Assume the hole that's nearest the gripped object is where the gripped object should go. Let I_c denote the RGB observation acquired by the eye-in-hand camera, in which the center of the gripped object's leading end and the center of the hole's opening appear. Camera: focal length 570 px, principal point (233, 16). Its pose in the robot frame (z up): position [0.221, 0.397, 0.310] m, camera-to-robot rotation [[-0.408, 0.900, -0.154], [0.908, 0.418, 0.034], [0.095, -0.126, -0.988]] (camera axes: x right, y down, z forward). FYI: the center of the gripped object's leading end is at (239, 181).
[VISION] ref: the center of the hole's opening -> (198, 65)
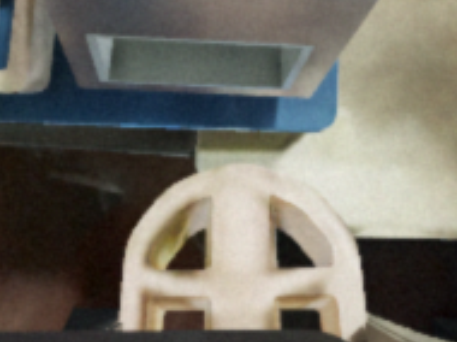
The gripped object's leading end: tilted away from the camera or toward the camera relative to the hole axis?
away

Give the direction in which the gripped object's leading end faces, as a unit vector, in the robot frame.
[-0.84, -0.34, -0.42]

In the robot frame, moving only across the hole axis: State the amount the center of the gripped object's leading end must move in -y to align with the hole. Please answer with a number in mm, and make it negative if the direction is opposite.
12.3

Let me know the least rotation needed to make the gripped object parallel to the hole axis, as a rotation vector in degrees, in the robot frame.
[-2, 6, 0]

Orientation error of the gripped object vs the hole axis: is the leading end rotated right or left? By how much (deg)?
left, 1°

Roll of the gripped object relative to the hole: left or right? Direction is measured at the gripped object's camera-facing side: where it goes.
left

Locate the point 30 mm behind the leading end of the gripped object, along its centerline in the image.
(241, 294)

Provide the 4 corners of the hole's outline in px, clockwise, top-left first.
(96, 37), (303, 47), (281, 88), (108, 80)

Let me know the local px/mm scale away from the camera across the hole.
1.1

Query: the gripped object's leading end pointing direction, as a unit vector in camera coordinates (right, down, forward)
[-0.01, -0.85, 0.53]

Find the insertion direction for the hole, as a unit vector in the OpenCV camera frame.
[0.01, -0.90, 0.44]

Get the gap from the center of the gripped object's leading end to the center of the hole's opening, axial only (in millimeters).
36.4 mm

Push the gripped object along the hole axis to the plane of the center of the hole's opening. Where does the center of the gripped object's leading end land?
(240, 65)
